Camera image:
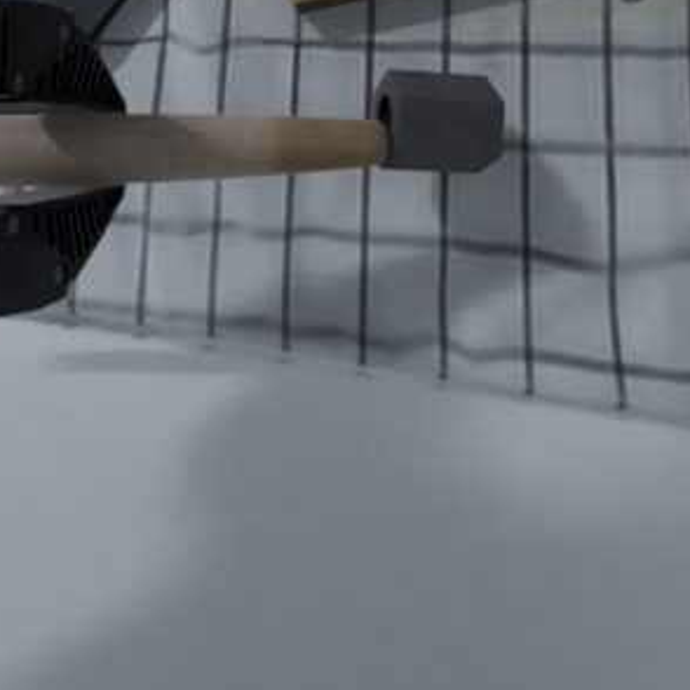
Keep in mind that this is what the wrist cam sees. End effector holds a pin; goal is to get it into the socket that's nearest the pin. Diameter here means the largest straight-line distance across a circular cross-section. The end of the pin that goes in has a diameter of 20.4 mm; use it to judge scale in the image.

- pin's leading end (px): (384, 143)
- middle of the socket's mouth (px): (383, 119)
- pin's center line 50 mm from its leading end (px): (259, 145)
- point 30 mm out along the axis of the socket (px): (312, 115)
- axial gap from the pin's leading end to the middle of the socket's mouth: 1 mm
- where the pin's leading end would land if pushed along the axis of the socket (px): (387, 143)
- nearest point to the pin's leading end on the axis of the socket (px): (380, 119)
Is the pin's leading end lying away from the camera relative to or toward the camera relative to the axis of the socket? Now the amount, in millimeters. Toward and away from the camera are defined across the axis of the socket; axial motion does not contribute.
Can't tell exactly from this view: probably between 12 mm toward and 3 mm away. A closer look or another angle would help.
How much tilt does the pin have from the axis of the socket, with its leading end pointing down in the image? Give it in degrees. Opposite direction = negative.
-4
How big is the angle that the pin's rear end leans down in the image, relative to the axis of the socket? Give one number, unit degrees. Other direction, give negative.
4
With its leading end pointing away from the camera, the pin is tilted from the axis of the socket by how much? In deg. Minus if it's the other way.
2
